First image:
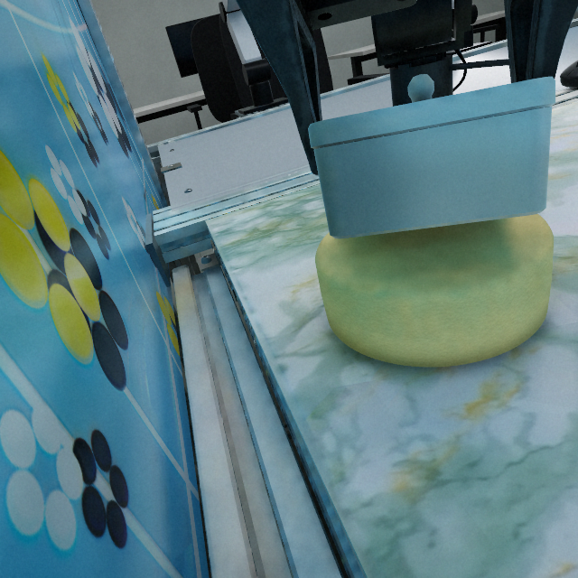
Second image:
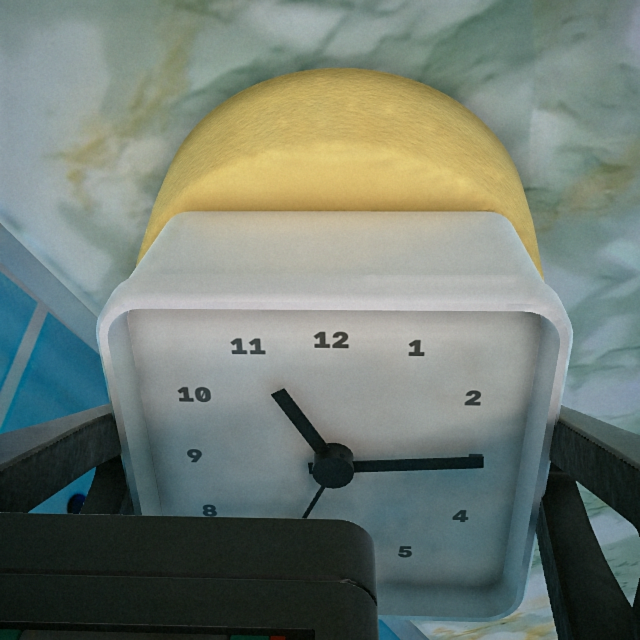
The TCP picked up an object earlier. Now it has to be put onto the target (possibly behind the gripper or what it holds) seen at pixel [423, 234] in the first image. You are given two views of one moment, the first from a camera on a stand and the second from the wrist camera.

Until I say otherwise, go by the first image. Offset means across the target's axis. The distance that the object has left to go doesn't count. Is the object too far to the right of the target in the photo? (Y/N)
Y
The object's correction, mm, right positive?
-0.9 mm
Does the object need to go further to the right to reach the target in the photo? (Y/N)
N
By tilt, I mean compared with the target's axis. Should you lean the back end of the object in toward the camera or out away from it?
toward
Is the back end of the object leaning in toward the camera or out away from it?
away
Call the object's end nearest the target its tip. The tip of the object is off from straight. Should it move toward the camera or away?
away
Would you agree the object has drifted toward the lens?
Yes
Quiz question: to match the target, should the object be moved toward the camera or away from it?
Away from it
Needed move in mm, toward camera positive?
-0.8 mm
